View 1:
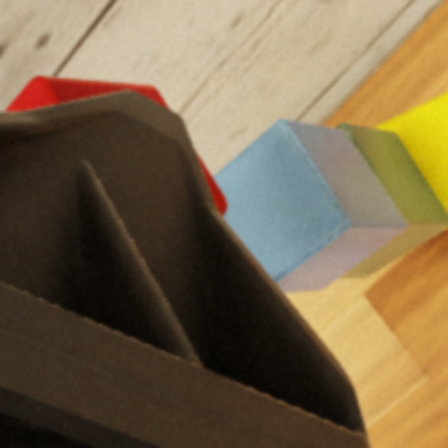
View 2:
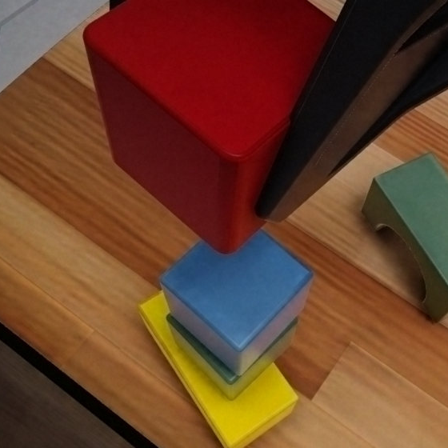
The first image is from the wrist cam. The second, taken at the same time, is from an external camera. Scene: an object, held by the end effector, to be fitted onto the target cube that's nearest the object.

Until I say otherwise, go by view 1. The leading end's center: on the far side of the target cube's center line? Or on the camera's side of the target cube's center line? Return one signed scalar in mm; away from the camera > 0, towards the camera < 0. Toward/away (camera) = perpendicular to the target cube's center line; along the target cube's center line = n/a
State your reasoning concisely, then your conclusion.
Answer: View 1: leading end at (142, 189), target cube at (267, 206)
View 2: leading end at (222, 159), target cube at (237, 275)
Let g be the gap along the axis, d the offset away from view 1's camera, and s the offset downward in view 1
s ≈ -2.0 mm
In view 1 it looks 22.7 mm out along the axis: 0.54 g + 0.84 d + 0.01 s = 22.7
In view 2 it looks 21.4 mm out along the axis: 0.38 g - 0.92 d + 0.14 s = 21.4
Solving: g = 47.9 mm, d = -3.8 mm
Final answer: -3.8
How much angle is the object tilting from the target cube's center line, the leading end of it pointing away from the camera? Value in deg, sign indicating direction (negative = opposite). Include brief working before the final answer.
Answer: Leading end at (142, 189)
10 mm back along its center line: (105, 191)
If it were straight, that would be at (106, 187)
The difference has a component of 0.3 px away from the camera
At about 4.18 px/mm, that's 0.3 / 4.18 = 0.1 mm
Its back end leans asin(0.1 / 10) = 1° that way, so its leading end points towards the camera
Final answer: -1
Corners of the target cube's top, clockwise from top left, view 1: (194, 191), (279, 115), (350, 223), (254, 297)
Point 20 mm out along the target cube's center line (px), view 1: (214, 203)
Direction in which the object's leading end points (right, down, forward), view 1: [0.70, 0.07, 0.71]
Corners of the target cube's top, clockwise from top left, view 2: (156, 278), (235, 205), (316, 272), (240, 353)
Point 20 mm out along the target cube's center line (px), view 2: (237, 242)
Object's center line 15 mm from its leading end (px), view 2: (226, 106)
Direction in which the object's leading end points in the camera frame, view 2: [-0.16, 0.41, 0.90]
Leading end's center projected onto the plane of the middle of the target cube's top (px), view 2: (227, 262)
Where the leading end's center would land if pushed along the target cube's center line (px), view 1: (282, 198)
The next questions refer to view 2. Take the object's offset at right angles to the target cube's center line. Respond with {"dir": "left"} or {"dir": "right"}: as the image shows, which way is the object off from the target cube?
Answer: {"dir": "left"}
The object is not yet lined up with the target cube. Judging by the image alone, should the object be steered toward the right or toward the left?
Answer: Toward the right
